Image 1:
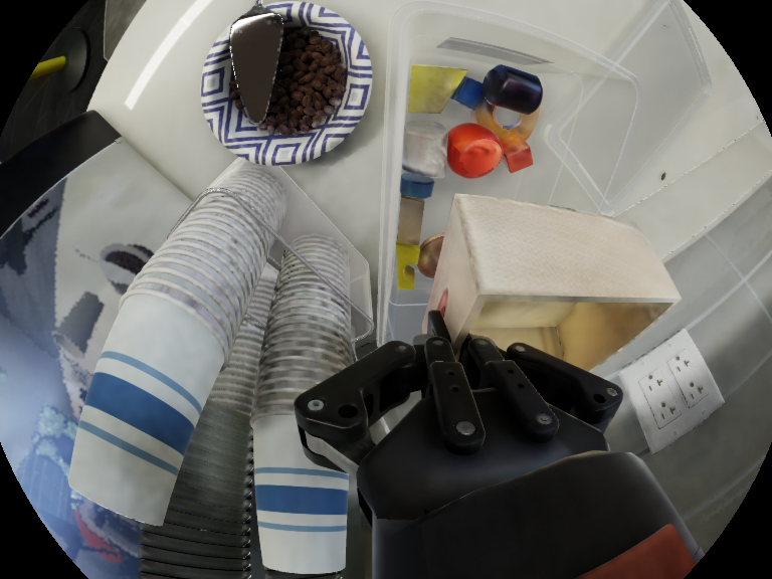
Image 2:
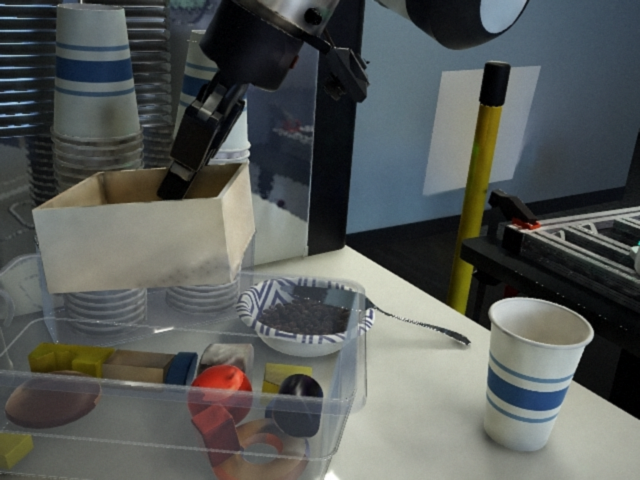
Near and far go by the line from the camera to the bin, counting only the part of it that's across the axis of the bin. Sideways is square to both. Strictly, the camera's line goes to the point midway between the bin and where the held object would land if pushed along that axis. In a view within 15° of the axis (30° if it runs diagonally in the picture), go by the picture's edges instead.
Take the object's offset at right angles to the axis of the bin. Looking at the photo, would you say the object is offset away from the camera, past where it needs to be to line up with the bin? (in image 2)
Yes

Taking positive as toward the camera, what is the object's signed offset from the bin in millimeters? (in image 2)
-2.7 mm

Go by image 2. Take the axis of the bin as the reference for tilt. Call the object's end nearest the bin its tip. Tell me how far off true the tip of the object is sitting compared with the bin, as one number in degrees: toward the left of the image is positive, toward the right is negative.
-7°

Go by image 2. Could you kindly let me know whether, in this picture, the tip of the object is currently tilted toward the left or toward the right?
The tip is tilted toward the right.

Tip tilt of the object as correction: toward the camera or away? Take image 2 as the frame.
As correction, the tip should be tilted 7° away from the camera.
